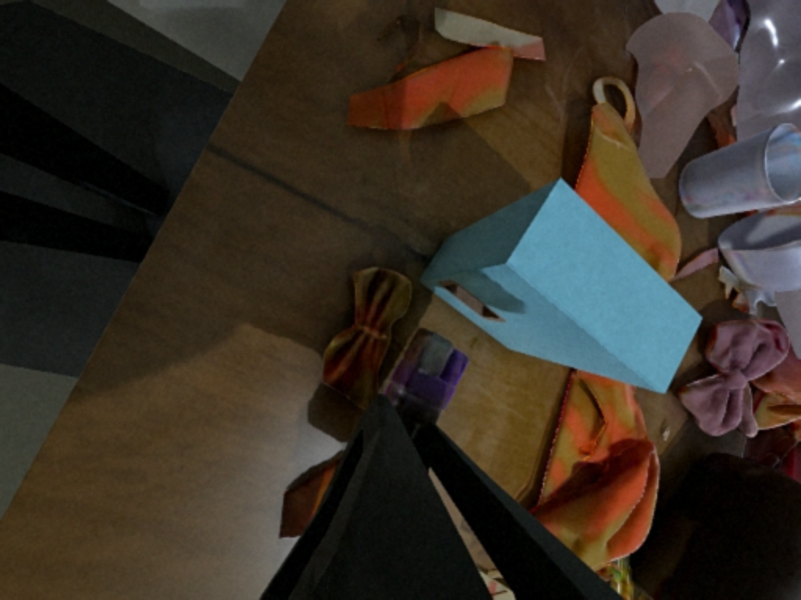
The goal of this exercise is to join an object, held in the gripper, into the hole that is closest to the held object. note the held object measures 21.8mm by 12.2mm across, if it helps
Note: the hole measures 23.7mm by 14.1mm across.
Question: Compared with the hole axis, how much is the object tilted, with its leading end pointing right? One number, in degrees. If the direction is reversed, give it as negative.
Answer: -4
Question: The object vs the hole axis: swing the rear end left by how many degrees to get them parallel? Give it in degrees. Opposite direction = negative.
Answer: 4
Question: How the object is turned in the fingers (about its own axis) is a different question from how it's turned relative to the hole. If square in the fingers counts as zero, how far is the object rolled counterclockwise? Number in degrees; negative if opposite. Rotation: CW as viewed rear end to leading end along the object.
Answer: -11
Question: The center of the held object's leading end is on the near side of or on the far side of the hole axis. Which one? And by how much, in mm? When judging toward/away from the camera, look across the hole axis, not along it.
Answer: Can't tell exactly from this view: probably between 9.0 mm to the near side and 2.0 mm to the far side. A closer look or another angle would help.
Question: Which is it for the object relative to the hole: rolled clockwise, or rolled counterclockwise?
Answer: Clockwise
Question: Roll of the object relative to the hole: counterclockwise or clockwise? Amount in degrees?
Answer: 12° clockwise
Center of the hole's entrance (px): (470, 301)
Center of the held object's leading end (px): (445, 340)
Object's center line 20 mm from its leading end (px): (420, 386)
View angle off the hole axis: 75°
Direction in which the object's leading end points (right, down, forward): [0.49, -0.86, 0.14]
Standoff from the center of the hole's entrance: 19.5 mm
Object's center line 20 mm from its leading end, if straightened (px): (417, 384)
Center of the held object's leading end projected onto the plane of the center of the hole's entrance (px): (471, 299)
